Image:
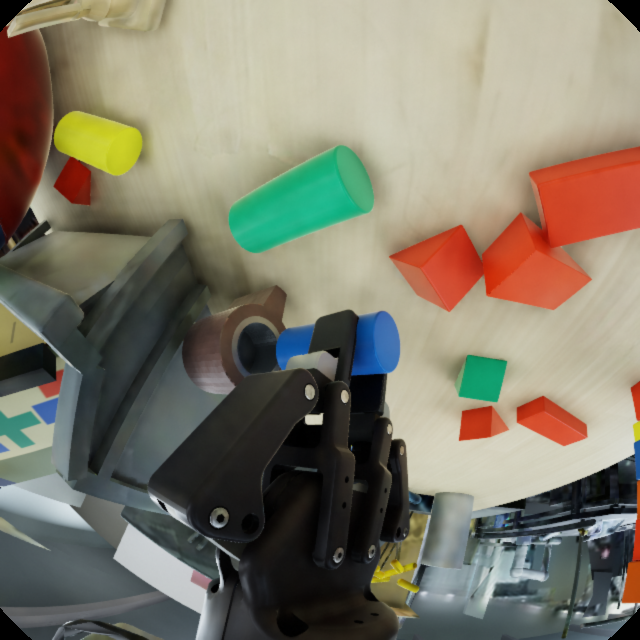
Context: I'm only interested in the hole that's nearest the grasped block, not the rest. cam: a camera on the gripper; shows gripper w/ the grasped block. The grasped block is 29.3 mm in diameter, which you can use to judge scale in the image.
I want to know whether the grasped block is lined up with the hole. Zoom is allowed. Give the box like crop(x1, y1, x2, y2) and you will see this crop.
crop(210, 290, 420, 500)
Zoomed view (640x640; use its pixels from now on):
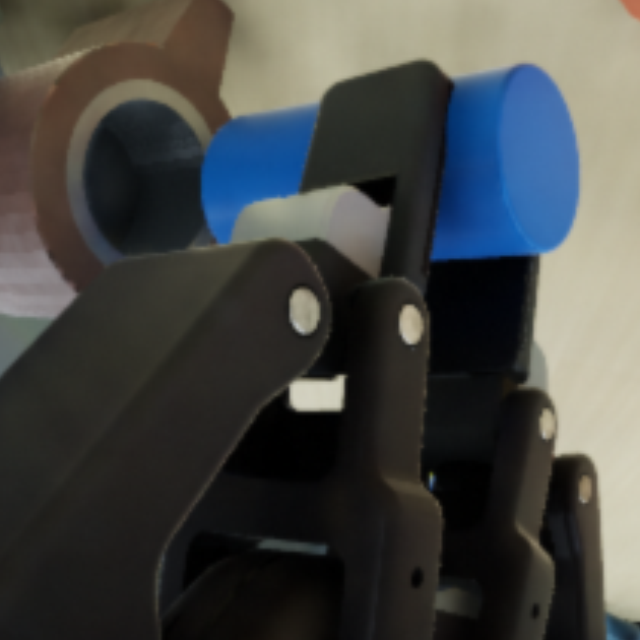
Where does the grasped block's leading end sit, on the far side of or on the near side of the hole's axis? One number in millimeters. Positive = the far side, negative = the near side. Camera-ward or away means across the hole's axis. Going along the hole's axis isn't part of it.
15.0
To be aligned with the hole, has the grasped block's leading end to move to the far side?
no
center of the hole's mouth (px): (150, 180)
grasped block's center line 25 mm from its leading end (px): (358, 179)
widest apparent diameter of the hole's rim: 165 px
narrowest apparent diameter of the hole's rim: 125 px
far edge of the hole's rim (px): (209, 174)
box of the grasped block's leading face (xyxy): [198, 114, 304, 266]
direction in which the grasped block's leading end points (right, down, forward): [-0.78, 0.15, 0.61]
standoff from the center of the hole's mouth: 12.7 mm
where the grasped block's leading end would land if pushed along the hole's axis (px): (209, 195)
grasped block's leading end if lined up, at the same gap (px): (195, 174)
